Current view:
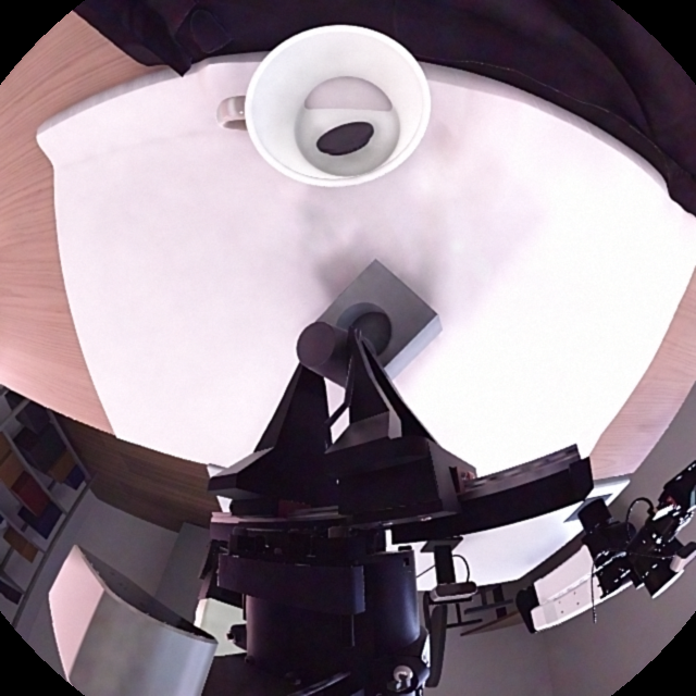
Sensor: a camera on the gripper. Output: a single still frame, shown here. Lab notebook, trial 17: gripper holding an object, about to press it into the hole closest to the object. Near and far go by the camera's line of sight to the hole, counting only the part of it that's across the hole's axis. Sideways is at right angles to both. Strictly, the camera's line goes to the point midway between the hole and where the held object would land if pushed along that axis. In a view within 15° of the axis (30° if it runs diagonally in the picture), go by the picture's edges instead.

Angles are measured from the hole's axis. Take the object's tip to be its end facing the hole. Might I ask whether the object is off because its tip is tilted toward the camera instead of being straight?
Yes
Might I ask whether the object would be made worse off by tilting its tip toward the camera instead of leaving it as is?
Yes
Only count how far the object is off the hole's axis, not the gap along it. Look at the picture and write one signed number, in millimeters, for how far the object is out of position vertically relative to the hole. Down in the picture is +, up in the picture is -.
+17 mm
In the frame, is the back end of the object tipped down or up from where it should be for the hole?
up
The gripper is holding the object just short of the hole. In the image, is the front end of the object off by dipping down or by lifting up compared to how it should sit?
down
